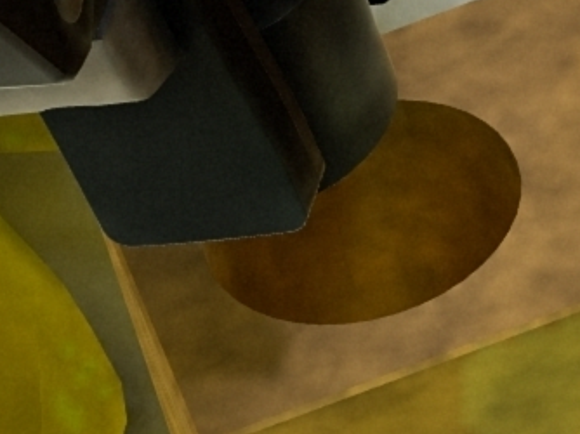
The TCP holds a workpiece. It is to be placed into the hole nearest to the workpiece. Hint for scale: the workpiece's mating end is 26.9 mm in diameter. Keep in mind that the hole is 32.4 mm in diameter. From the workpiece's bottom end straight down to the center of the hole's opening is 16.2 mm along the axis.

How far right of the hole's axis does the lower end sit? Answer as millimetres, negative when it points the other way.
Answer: -6.3
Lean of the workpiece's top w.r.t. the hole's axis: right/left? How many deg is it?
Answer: 4° left
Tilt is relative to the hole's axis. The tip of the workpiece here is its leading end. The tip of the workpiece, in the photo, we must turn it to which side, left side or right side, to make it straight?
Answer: left
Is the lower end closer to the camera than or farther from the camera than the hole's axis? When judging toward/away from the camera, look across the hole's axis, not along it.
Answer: Closer
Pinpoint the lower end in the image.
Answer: [266, 120]
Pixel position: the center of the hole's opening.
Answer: [361, 210]
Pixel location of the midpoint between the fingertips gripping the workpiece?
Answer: [262, 95]
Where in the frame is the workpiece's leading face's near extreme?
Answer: [293, 209]
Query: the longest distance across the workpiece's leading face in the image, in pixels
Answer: 276
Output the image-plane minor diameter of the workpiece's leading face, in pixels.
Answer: 181
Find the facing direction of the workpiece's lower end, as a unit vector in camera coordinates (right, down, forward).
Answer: [0.32, 0.68, 0.66]
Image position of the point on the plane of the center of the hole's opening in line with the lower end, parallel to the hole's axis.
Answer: [304, 242]
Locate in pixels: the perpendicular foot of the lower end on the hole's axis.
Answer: [324, 88]
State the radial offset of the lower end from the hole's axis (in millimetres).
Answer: 6.6
